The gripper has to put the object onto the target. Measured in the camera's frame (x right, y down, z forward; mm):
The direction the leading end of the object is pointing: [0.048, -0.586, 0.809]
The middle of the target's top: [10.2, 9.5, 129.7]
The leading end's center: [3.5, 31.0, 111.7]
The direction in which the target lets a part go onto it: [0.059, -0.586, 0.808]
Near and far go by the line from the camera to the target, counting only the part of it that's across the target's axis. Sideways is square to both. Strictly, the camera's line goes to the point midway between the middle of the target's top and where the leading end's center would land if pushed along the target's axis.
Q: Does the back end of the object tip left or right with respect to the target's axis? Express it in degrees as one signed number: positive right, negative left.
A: 1
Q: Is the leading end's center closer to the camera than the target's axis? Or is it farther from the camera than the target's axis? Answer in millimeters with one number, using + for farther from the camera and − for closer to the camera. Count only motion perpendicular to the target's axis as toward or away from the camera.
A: 6.7
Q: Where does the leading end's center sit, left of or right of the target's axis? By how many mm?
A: left, 5.2 mm
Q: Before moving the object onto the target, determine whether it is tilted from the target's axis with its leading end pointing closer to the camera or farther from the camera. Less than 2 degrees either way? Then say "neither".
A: neither
